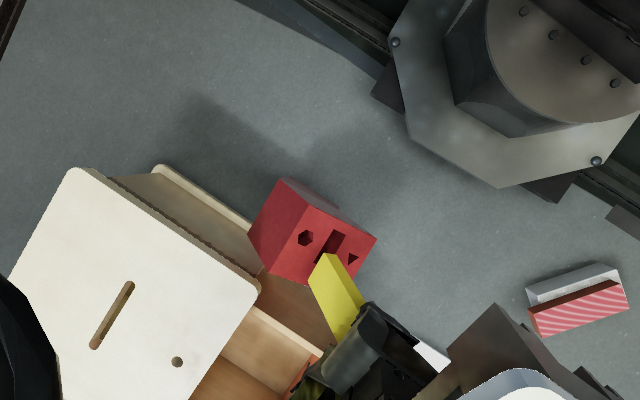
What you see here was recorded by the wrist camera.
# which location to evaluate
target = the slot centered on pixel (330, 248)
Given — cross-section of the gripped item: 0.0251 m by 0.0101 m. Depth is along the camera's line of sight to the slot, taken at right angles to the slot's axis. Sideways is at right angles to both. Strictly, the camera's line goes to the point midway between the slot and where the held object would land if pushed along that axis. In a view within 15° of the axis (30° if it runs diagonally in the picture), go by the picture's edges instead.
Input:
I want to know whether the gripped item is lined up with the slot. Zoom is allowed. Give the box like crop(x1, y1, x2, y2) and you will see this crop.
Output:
crop(250, 230, 410, 390)
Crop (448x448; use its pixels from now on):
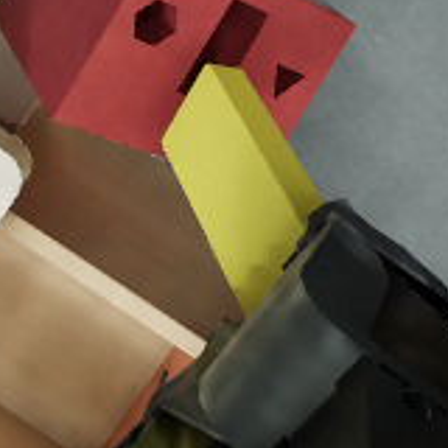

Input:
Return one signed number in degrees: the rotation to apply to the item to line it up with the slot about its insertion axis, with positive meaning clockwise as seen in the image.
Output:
11

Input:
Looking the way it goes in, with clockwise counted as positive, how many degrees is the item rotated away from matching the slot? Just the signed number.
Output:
-11

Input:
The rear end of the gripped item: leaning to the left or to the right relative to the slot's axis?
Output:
left

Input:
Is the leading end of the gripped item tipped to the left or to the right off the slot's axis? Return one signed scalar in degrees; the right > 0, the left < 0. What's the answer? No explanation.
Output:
+9

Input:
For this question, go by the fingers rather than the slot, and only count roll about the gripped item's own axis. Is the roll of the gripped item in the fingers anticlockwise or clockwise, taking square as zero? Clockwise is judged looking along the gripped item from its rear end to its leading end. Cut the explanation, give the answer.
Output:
anticlockwise

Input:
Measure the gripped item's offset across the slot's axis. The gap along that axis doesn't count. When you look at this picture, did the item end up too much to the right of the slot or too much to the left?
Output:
left

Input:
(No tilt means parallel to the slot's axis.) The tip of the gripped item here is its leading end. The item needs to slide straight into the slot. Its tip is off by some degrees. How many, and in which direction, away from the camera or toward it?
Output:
9 degrees, toward the camera.

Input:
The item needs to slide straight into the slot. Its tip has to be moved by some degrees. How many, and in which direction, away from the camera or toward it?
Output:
9 degrees, away from the camera.

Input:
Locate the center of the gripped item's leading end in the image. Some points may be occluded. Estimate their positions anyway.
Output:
(199, 103)

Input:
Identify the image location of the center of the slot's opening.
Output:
(224, 52)

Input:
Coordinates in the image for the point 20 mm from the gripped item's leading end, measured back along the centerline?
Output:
(233, 165)

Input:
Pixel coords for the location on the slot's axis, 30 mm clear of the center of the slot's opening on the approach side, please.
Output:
(285, 114)

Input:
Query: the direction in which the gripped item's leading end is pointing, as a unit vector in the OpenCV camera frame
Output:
[-0.38, -0.53, 0.76]

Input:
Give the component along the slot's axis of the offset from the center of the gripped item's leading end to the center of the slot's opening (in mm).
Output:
9.1

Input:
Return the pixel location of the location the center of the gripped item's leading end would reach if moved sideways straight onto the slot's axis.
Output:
(241, 70)

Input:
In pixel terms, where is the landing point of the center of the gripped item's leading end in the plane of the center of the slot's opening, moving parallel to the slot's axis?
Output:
(183, 84)

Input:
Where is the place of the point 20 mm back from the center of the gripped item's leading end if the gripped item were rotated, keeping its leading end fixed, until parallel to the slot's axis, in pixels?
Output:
(238, 148)

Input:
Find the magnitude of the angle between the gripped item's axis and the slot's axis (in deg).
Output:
13
